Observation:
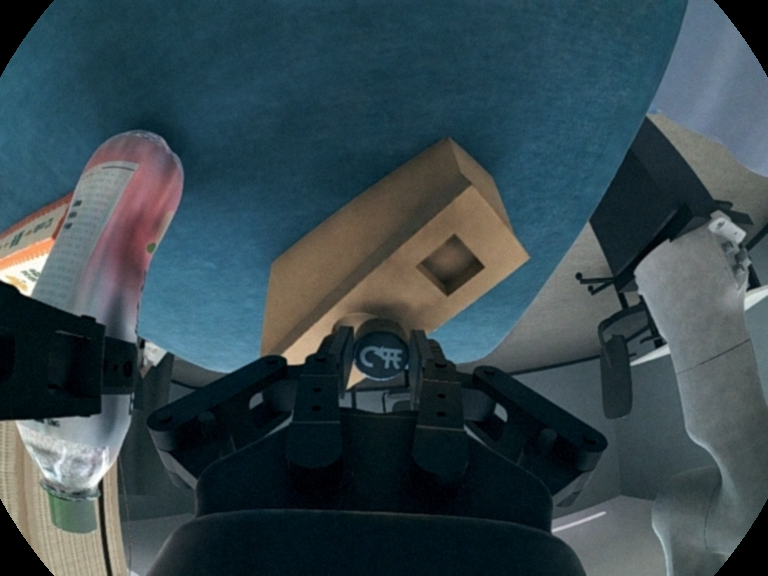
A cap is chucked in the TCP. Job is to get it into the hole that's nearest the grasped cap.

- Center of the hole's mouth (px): [362, 337]
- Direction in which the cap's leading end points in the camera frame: [0.01, -0.28, 0.96]
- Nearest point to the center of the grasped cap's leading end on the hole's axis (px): [361, 343]
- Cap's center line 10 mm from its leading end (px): [381, 349]
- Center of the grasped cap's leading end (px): [381, 341]
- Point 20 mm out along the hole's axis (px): [359, 362]
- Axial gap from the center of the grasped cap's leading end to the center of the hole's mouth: 5.1 mm
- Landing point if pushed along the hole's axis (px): [381, 335]
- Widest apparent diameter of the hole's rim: 62 px
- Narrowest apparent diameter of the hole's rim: 45 px
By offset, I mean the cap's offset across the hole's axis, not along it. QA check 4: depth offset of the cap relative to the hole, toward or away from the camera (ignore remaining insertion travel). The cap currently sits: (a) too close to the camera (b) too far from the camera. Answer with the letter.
a
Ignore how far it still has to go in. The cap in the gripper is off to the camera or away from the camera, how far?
To the camera, 2.7 mm.
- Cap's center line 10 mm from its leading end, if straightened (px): [380, 353]
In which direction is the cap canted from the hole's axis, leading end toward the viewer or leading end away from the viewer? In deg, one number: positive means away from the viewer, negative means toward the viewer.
17
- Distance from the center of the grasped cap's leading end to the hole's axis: 11.5 mm
